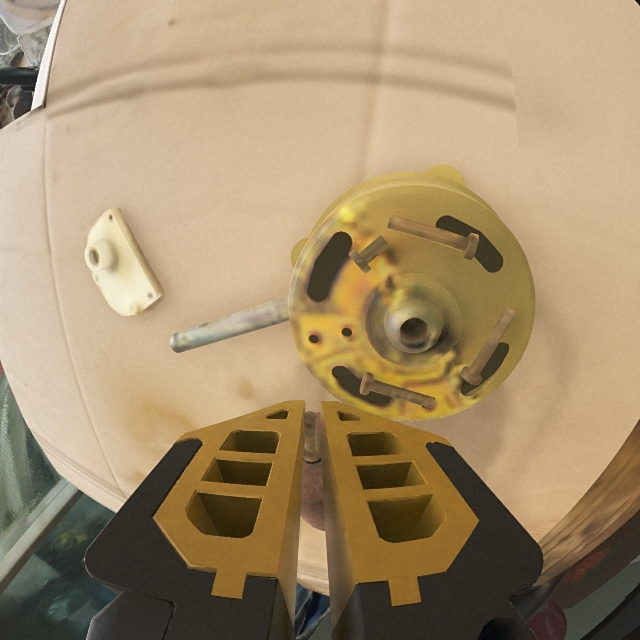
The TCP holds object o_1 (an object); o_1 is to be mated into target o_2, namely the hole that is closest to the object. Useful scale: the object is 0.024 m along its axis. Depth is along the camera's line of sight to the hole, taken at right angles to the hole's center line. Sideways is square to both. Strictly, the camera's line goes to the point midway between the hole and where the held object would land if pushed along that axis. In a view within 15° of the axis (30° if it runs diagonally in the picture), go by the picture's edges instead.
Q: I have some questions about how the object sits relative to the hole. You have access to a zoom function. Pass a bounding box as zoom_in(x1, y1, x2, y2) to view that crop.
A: zoom_in(240, 380, 350, 490)
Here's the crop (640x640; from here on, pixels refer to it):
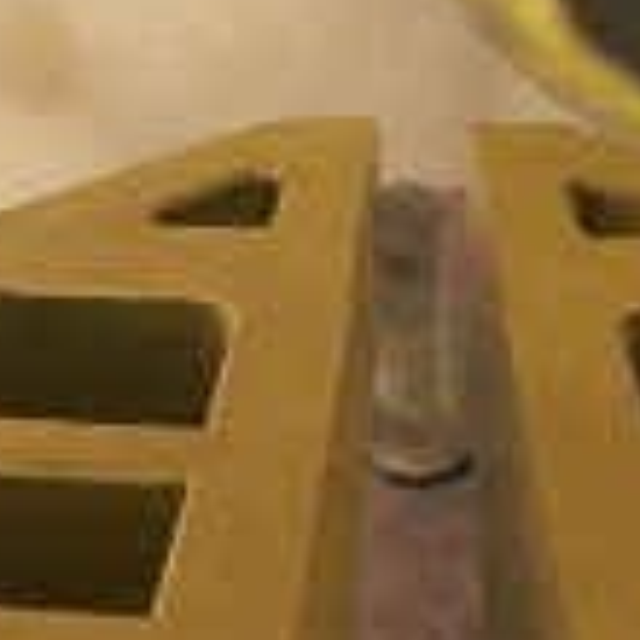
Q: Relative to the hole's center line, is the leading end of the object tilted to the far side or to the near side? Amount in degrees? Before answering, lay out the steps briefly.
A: Leading end at [417, 427]
20 mm back along its center line: [407, 251]
If it were straight, that would be at [307, 231]
The difference has a component of 55.6 px to the near side
At about 15.5 px/mm, that's 55.6 / 15.5 = 3.6 mm
Its rear end leans asin(3.6 / 20) = 10° that way, so its leading end points to the far side
So: far side, 10 degrees
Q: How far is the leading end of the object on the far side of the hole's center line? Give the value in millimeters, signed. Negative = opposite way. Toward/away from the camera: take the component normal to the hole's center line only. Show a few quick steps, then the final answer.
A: Leading end at [417, 427], hole at [429, 429]
Gap along the axis ≈ 4.8 mm
Pushed straight in, it lands at [440, 465]
Its miss has a component of 37.0 px to the near side
Scale that way ≈ 13.78 px/mm
Offset = 37.0 / 13.78 = 2.7 mm
So: -2.7
